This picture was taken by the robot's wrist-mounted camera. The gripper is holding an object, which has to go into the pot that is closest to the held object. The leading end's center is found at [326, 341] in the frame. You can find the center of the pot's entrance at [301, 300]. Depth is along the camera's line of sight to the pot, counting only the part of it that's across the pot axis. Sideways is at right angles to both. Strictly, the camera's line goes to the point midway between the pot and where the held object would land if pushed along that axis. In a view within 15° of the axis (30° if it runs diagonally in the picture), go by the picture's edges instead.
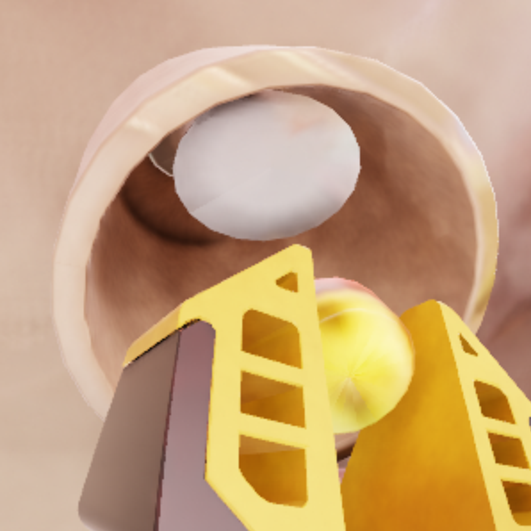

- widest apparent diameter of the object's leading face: 134 px
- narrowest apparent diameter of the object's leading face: 116 px
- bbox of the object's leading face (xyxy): [259, 277, 389, 399]
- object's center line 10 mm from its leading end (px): [339, 361]
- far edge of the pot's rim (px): [387, 418]
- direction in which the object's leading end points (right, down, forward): [-0.32, -0.25, 0.91]
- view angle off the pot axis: 33 deg
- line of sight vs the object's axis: 30 deg
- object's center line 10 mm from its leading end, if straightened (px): [342, 364]
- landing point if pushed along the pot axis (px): [294, 297]
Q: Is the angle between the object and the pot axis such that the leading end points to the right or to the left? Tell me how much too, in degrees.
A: 1 deg right
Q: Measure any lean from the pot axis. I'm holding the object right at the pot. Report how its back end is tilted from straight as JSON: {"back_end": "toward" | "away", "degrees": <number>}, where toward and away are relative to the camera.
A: {"back_end": "toward", "degrees": 8}
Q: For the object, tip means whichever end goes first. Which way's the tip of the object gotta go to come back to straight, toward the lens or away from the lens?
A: Toward
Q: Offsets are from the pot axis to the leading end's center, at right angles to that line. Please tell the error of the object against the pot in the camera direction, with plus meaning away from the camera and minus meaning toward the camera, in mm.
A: -2 mm
